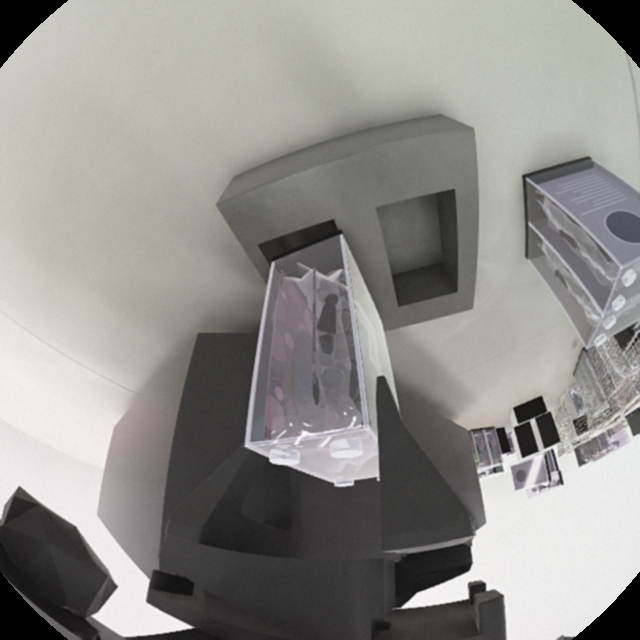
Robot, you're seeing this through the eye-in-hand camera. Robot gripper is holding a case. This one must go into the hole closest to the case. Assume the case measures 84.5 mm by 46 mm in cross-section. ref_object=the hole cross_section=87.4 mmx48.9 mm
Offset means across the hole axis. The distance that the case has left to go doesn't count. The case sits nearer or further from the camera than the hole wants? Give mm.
Further, 5.3 mm.
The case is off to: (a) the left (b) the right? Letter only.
b
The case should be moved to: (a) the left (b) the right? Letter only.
a
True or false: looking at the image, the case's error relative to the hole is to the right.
True
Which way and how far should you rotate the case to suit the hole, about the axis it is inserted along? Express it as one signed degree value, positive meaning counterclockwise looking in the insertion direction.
-5.0°
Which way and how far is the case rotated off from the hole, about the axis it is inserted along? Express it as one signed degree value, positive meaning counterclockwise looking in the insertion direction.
+5.0°
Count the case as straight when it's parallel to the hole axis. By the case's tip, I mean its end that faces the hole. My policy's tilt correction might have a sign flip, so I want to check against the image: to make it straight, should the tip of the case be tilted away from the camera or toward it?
The tip should be tilted toward the camera.
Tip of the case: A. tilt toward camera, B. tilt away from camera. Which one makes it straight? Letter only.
A
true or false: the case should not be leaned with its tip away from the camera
true
